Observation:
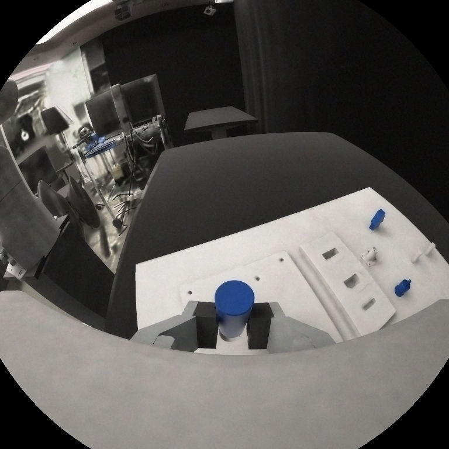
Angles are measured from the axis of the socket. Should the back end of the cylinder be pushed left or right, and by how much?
Left, 6°
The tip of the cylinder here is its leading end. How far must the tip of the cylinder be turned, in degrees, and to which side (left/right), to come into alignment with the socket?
6 degrees, right
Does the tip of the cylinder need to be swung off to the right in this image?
Yes.
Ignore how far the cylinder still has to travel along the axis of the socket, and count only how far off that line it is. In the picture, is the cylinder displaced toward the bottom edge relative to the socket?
Yes
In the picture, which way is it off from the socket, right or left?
right
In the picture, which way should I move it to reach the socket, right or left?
left
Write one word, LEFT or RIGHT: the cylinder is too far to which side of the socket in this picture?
RIGHT
